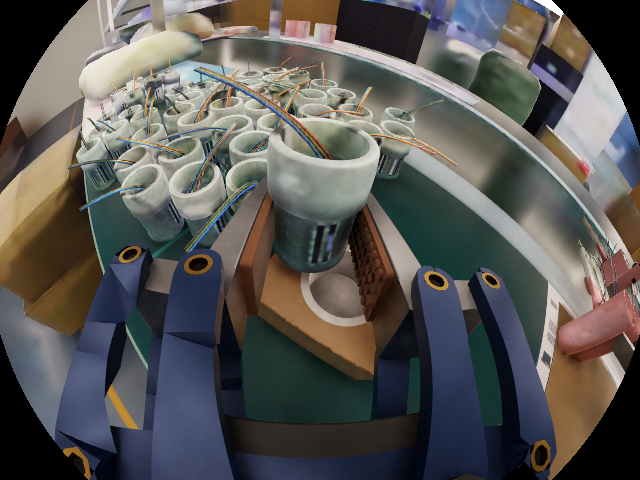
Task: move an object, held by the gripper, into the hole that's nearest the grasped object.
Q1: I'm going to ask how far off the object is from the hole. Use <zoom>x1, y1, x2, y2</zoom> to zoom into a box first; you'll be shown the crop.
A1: <zoom>130, 0, 500, 370</zoom>
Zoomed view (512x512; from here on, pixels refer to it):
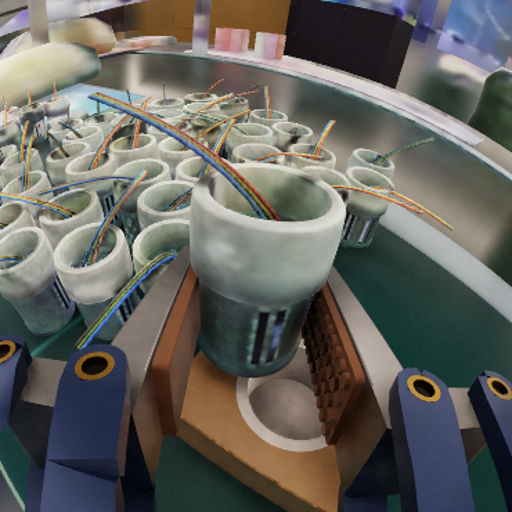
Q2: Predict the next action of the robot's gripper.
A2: Swing the object's top 5 degrees toward the viewer, pivoting on its bottom. Shift the object 21.8 mm to the right and 9.3 mm toward the viewer. Then guide it straight in.
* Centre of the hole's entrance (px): x=298, y=390
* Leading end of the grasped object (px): x=248, y=335
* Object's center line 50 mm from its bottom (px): x=269, y=198
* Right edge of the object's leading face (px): x=297, y=349
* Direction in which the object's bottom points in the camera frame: [-0.13, 0.63, 0.77]
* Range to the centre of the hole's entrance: 11.0 cm
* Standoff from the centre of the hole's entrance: 9.9 mm
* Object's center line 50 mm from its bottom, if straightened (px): x=268, y=208
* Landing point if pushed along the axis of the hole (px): x=246, y=350
